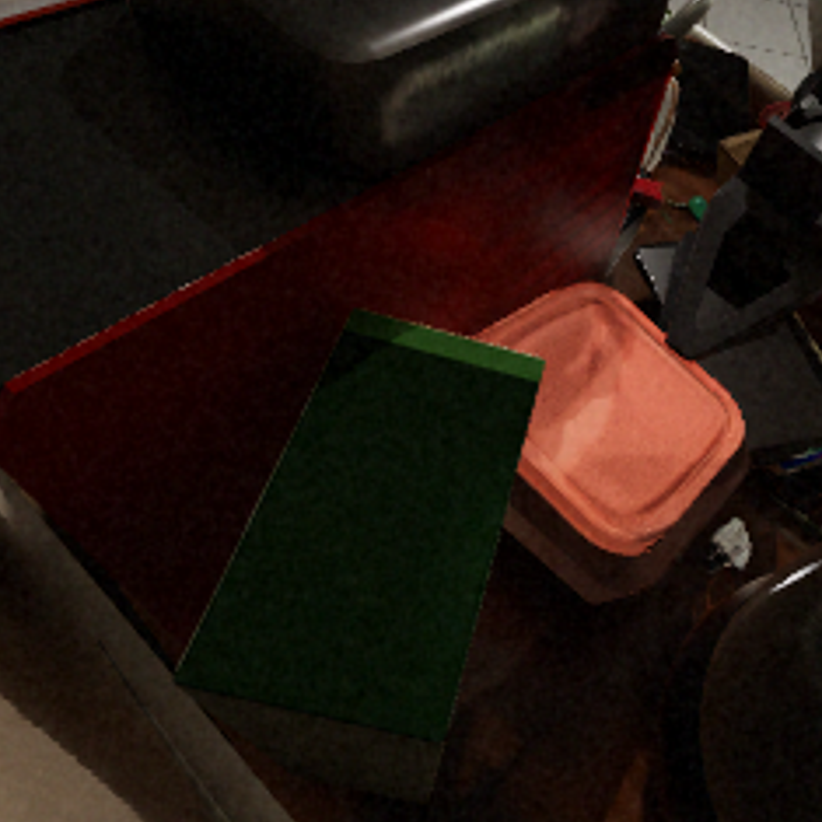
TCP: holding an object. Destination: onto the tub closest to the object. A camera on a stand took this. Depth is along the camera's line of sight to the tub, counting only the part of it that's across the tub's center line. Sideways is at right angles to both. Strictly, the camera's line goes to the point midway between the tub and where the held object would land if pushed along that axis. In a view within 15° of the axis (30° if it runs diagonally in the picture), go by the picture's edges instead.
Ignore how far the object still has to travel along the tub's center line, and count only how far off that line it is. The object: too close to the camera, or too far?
Too far

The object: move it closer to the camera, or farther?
Closer

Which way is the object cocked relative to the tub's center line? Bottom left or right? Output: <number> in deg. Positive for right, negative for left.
-10

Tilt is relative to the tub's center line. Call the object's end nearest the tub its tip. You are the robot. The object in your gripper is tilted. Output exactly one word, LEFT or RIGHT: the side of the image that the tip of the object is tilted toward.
LEFT

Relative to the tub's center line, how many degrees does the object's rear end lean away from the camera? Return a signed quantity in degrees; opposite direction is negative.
10
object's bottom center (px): [603, 406]
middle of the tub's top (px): [615, 451]
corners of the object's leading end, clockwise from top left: [419, 374], [585, 277], [751, 432], [627, 579]
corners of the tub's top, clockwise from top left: [446, 450], [601, 322], [766, 452], [633, 615]
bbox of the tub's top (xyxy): [446, 322, 766, 615]
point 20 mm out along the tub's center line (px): [627, 427]
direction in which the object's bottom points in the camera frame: [-0.42, 0.55, 0.72]
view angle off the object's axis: 46°

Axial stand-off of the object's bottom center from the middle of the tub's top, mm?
Can't tell exactly from this far: about 4 to 35 mm. A closer look would settle it.
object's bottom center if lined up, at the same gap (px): [625, 430]
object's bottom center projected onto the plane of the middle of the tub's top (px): [594, 428]
